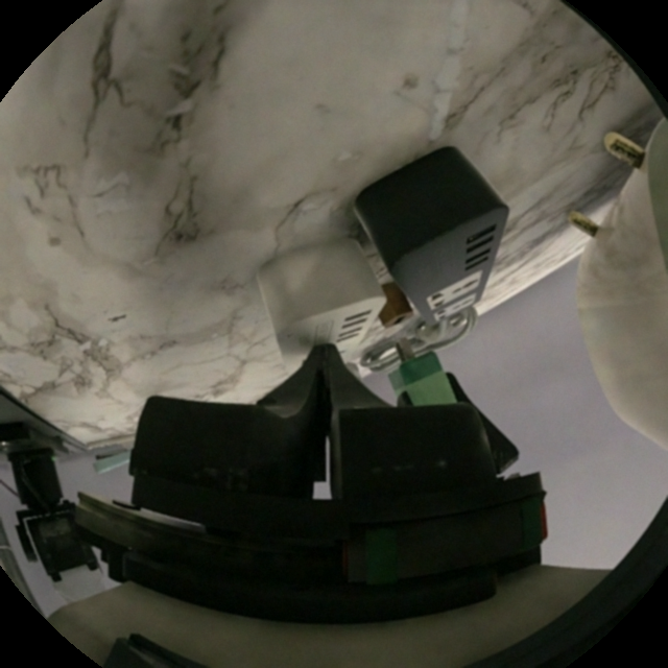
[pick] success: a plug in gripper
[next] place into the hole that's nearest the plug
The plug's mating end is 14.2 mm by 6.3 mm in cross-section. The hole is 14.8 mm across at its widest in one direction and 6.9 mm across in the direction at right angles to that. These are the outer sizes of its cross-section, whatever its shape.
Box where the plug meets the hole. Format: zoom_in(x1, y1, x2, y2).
zoom_in(340, 290, 450, 400)
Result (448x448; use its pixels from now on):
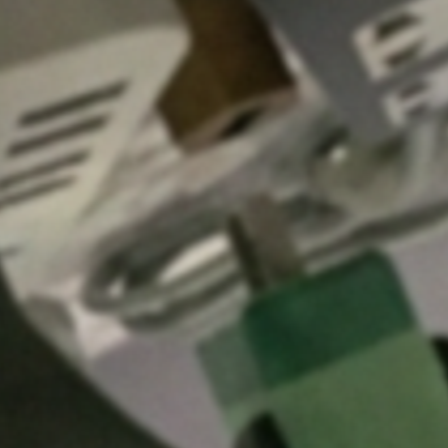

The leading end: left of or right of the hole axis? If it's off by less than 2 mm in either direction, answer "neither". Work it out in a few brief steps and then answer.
Leading end at (243, 203), hole at (240, 123)
Gap along the axis ≈ 13.0 mm
Pushed straight in, it lands at (211, 133)
Its miss has a component of 30.8 px left
Scale that way ≈ 5.9 px/mm
Offset = 30.8 / 5.9 = 5.2 mm
Answer: Left
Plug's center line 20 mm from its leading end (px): (290, 315)
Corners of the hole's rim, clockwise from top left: (239, 112), (274, 100), (242, 133), (208, 145)
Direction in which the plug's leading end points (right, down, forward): [-0.35, -0.90, 0.26]
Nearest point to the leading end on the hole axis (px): (272, 192)
